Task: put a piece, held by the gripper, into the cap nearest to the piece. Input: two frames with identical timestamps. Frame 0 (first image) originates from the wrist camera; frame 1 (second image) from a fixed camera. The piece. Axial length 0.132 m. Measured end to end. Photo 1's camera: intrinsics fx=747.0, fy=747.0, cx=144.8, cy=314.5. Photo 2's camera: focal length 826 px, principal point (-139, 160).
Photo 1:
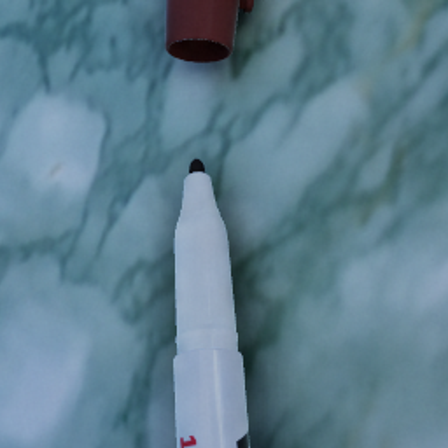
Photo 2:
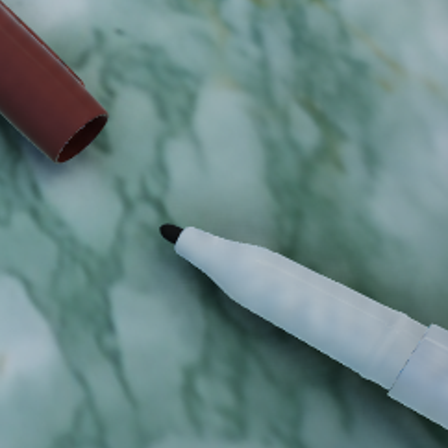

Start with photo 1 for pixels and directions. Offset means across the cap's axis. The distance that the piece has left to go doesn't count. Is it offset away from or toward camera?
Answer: Away
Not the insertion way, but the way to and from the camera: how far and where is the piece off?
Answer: 2.7 mm too far from the camera
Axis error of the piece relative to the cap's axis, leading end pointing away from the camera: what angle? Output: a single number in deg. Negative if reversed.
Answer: 18
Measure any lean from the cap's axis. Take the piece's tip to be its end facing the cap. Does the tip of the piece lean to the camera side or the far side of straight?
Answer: It leans to the far side, by 18°.
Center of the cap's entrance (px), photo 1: (198, 51)
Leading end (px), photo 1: (196, 159)
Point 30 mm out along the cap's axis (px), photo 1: (184, 242)
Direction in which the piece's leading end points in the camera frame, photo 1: [-0.03, -0.95, 0.32]
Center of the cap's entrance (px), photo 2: (82, 139)
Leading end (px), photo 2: (160, 227)
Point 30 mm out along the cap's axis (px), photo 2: (242, 295)
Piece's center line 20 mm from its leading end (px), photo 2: (302, 302)
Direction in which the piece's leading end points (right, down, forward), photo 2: [-0.69, -0.43, 0.57]
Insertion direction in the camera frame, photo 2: [-0.59, -0.70, 0.40]
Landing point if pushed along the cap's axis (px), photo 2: (79, 147)
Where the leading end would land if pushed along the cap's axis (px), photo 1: (203, 57)
